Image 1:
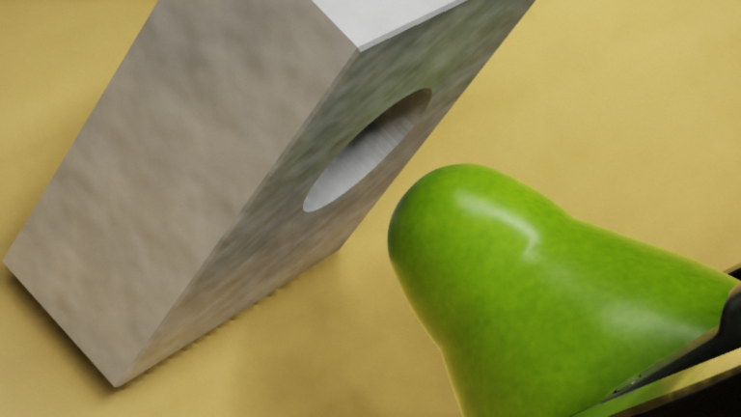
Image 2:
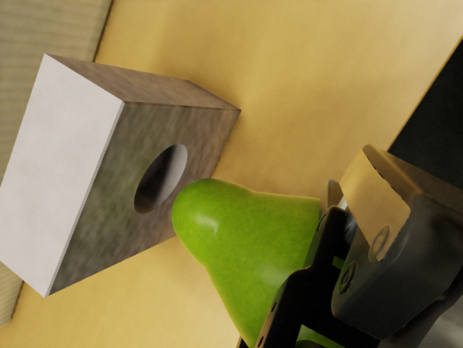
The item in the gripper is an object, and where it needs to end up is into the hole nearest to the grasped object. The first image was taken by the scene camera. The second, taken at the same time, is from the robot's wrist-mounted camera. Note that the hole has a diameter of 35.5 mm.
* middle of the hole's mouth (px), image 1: [367, 150]
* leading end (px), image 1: [413, 188]
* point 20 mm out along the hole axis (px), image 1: [435, 221]
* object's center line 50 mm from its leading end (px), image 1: [590, 368]
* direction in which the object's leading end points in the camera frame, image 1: [-0.69, -0.70, 0.19]
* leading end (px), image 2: [181, 196]
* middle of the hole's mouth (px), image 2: [162, 179]
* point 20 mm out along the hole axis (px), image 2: [198, 203]
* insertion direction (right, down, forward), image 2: [-0.82, -0.50, 0.29]
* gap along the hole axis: 12.5 mm
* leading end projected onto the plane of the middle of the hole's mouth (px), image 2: [158, 181]
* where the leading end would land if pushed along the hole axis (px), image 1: [371, 144]

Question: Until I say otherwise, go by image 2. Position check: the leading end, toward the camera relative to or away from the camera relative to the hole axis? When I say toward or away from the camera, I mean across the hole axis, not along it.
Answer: toward

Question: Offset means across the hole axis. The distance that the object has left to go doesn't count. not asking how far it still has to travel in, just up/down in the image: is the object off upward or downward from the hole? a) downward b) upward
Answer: a

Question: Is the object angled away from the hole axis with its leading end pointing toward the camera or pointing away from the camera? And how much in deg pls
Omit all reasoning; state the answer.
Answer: away, 1 degree
